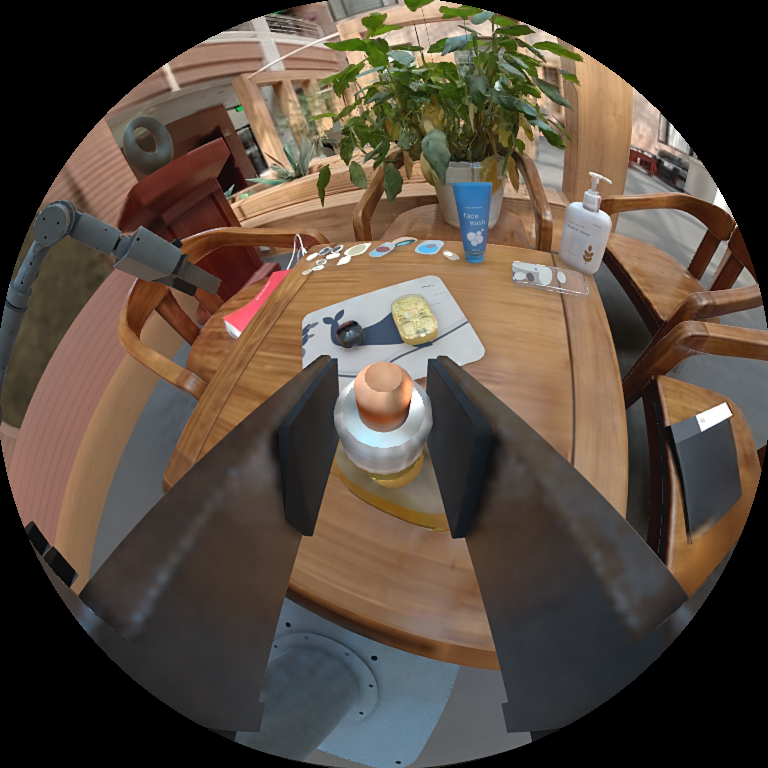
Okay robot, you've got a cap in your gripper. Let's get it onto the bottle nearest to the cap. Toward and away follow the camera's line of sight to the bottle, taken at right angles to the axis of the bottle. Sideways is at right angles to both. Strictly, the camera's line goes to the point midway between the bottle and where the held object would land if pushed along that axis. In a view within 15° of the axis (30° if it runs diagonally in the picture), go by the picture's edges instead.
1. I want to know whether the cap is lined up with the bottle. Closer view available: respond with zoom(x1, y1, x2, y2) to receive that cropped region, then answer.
zoom(300, 360, 450, 510)
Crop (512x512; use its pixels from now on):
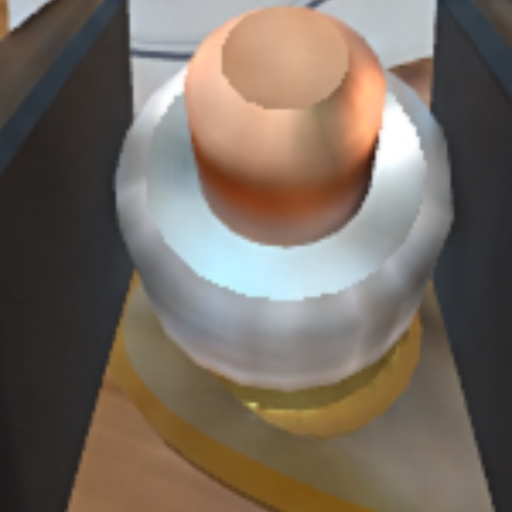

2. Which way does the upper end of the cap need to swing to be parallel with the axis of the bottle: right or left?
left

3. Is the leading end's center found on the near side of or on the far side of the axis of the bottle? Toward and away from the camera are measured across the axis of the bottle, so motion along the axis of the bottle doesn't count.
far side

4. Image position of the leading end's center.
(285, 250)

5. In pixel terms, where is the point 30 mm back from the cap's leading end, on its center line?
(284, 101)

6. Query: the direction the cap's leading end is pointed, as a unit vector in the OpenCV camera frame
[0.00, 0.55, 0.84]

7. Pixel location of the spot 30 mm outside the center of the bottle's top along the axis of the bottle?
(222, 186)

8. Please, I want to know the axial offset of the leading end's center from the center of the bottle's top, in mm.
5.9 mm

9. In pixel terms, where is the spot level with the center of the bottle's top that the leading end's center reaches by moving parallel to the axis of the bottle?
(296, 269)

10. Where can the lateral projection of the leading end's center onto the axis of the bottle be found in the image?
(285, 284)
